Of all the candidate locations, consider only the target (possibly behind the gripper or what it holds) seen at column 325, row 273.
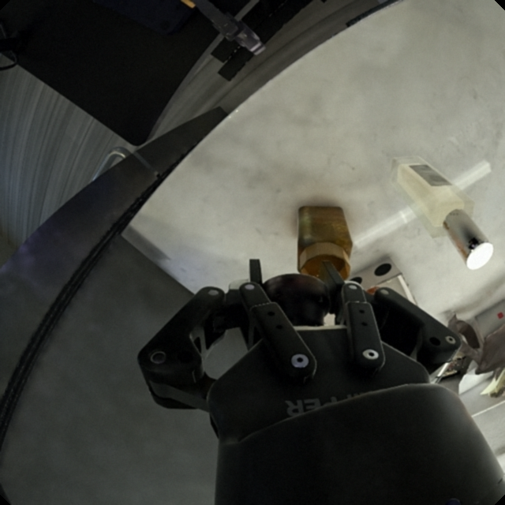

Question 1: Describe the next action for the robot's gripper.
Swing the held cap's rear end 3° left and 4° towards the camera, pivoting on its leading end. Shift the held cap 24 mm right and 10 mm away from the camera. Then guide it straight on.
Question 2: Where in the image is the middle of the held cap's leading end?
[292, 293]
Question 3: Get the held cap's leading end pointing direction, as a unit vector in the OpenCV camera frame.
[0.07, -0.69, 0.72]
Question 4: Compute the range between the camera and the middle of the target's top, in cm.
18.3 cm
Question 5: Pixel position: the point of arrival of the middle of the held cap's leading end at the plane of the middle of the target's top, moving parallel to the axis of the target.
[292, 265]
